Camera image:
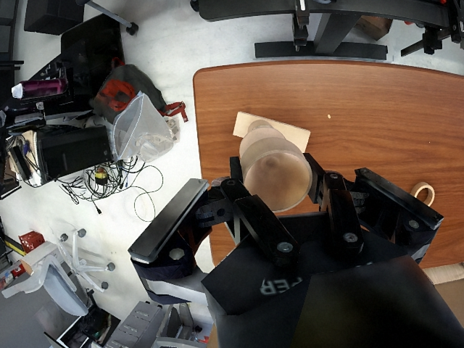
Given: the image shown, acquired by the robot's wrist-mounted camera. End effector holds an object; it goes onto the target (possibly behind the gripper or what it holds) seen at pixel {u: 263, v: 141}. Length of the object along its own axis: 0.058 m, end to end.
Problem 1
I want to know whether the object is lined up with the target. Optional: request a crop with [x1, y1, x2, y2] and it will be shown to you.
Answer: [210, 110, 310, 210]
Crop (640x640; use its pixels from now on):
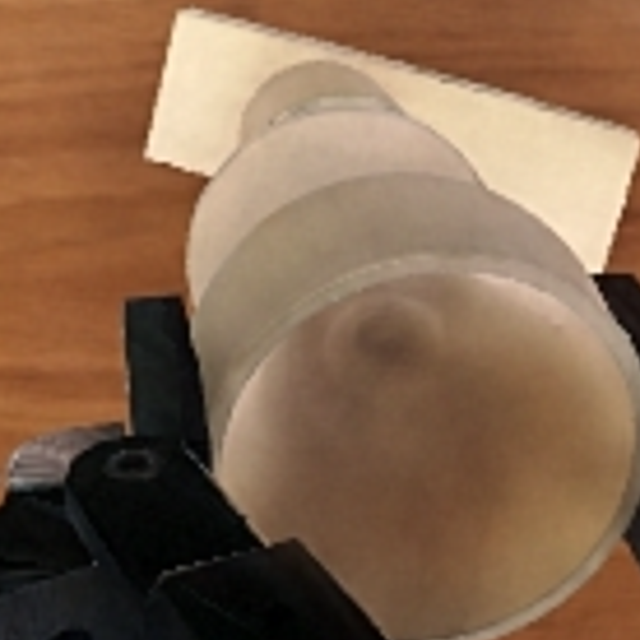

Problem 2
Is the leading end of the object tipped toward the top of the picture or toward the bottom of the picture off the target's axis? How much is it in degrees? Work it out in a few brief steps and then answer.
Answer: Leading end at (341, 251)
50 mm back along its center line: (417, 433)
If it were straight, that would be at (287, 344)
The difference has a component of 87.0 px toward the bottom of the picture
At about 9.49 px/mm, that's 87.0 / 9.49 = 9.2 mm
Its tail end leans asin(9.2 / 50) = 11° that way, so its leading end points toward the top of the picture
Answer: 11° up

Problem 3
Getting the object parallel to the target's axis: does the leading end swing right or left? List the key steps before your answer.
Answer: Leading end at (341, 251)
50 mm back along its center line: (417, 433)
If it were straight, that would be at (287, 344)
The difference has a component of 131.8 px right
At about 9.82 px/mm, that's 131.8 / 9.82 = 13.4 mm
Its tail end leans asin(13.4 / 50) = 16° that way, so its leading end points left
Answer: Right

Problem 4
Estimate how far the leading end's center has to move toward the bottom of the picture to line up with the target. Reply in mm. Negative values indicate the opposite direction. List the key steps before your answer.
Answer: Leading end at (341, 251), target at (343, 200)
Gap along the axis ≈ 22.4 mm
Pushed straight on, it lands at (358, 222)
Its miss has a component of 21.3 px toward the bottom of the picture
Scale that way ≈ 6.72 px/mm
Offset = 21.3 / 6.72 = 3.2 mm
Answer: -3.2
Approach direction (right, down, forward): [0.24, -0.29, 0.93]
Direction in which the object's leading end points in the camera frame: [-0.03, -0.47, 0.88]
